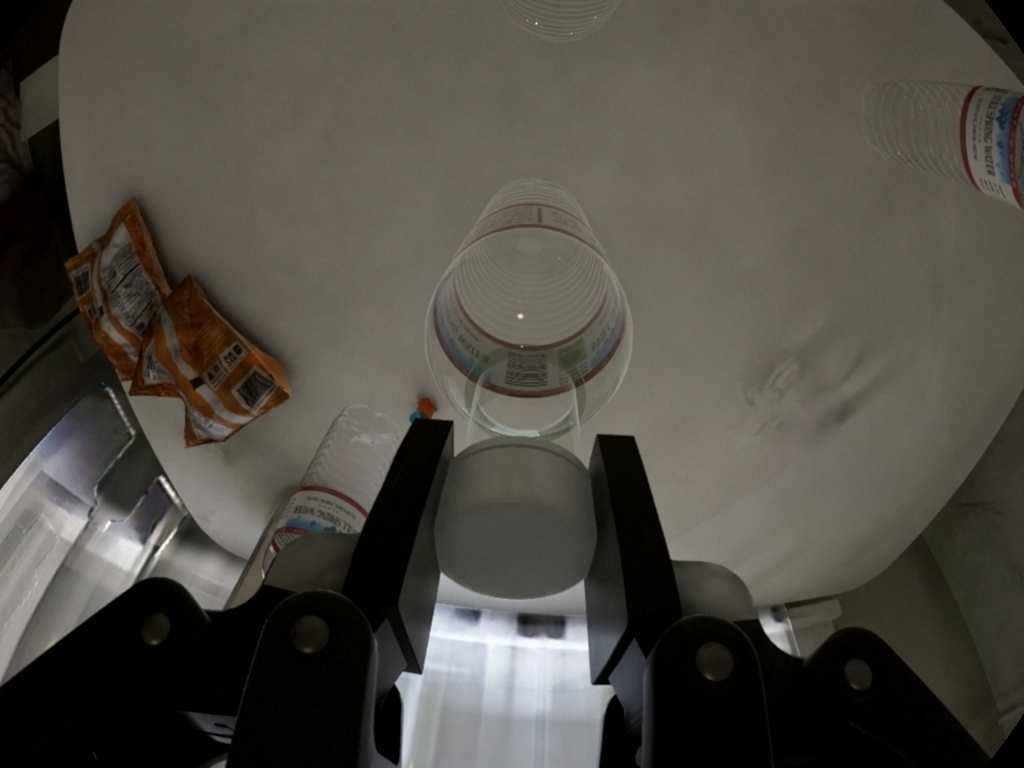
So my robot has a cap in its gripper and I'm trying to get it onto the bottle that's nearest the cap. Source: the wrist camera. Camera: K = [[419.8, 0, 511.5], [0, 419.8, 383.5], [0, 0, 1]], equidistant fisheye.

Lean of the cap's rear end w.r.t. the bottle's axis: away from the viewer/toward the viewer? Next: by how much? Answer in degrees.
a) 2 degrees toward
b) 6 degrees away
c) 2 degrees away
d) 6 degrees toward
d
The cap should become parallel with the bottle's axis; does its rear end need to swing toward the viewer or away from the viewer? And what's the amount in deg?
6 degrees away
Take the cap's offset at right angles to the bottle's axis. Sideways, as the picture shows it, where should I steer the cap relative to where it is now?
Further right
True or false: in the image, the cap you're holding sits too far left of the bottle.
True
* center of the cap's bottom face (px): (516, 496)
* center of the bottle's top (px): (525, 400)
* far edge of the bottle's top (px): (522, 446)
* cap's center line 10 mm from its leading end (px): (514, 536)
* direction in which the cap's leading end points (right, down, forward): [0.05, -0.48, 0.88]
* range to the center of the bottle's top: 10.0 cm
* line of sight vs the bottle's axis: 37 degrees
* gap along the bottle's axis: 29.8 mm
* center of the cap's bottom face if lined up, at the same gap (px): (520, 496)
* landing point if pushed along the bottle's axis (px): (522, 400)
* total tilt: 6 degrees
